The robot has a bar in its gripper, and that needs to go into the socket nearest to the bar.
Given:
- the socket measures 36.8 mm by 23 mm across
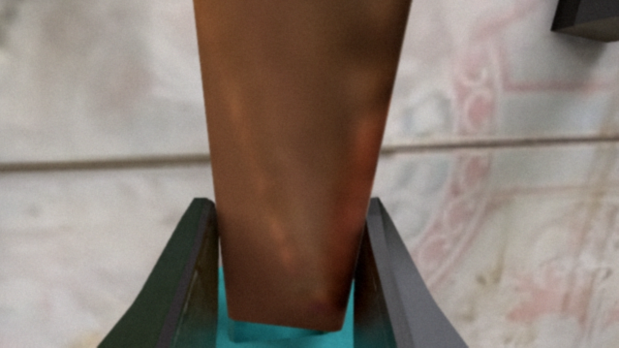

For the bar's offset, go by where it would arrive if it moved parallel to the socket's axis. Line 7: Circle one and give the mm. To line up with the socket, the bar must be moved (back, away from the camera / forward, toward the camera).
Back, away from the camera, 6.6 mm
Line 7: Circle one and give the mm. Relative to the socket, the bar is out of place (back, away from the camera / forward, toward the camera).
Forward, toward the camera, 6.6 mm
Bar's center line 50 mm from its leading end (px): (295, 165)
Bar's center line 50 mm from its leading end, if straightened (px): (292, 164)
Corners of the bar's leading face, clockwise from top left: (242, 262), (343, 273), (343, 333), (224, 319)
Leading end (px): (288, 294)
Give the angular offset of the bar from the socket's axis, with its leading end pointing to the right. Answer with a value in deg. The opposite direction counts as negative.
-1
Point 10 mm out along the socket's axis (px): (280, 291)
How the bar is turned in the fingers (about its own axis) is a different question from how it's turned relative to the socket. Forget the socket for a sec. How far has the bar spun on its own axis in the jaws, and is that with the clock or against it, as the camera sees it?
7 degrees with the clock
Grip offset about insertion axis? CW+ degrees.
+7°
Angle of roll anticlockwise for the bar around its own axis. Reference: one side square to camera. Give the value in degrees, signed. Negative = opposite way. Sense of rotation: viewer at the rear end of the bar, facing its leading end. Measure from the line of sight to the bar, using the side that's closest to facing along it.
-5
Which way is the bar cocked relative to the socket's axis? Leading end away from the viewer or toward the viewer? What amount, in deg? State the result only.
Away, 1 degree
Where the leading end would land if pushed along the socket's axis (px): (287, 325)
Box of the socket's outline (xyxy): [226, 280, 334, 343]
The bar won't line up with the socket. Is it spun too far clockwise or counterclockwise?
It's spun 12° too far clockwise.
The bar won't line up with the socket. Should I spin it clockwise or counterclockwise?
Spin it 12° counterclockwise.
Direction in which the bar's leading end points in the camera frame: [-0.07, 0.83, 0.55]
